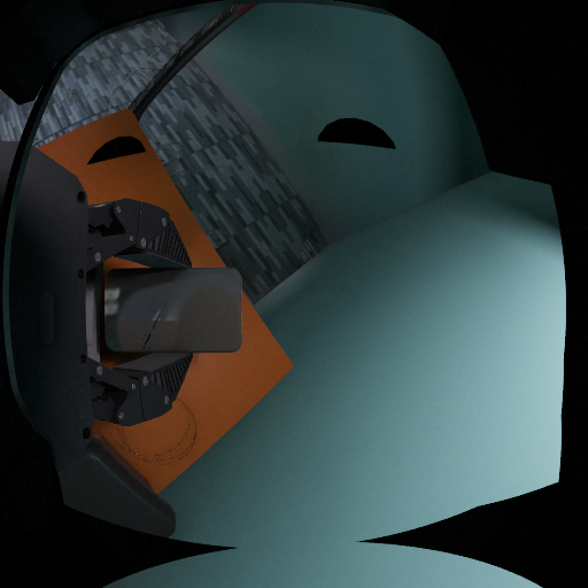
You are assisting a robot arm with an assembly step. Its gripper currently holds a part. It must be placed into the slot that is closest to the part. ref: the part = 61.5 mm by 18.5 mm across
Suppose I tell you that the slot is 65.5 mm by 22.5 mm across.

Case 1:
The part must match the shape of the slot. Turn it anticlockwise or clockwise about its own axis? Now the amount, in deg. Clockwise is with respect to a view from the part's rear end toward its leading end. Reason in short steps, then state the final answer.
Across its leading end, its midline runs from [108, 274] to [109, 345]
Matched to the slot, that would run from [110, 274] to [107, 346]
So it's rolled about 7° anticlockwise
So: Clockwise, 7 degrees

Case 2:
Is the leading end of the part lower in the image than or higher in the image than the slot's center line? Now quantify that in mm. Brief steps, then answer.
Leading end at [107, 309], slot at [87, 303]
Gap along the axis ≈ 21.1 mm
Pushed straight in, it lands at [85, 309]
Its miss has a component of 6.1 px toward the bottom of the picture
Scale that way ≈ 1.28 px/mm
Offset = 6.1 / 1.28 = 4.8 mm
So: Lower, 4.8 mm

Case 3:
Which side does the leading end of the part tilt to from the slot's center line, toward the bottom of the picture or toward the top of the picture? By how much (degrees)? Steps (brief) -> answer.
Leading end at [107, 309]
50 mm back along its center line: [168, 310]
If it were straight, that would be at [168, 310]
The difference has a component of 0.1 px toward the bottom of the picture
At about 1.36 px/mm, that's 0.1 / 1.36 = 0.1 mm
Its rear end leans asin(0.1 / 50) = 0° that way
So: 0 degrees
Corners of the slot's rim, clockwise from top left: [85, 259], [96, 267], [92, 345], [79, 345]
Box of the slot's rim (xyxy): [79, 259, 96, 345]
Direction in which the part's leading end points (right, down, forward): [-0.97, 0.00, -0.26]
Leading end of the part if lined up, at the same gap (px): [109, 303]
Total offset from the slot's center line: 5.8 mm
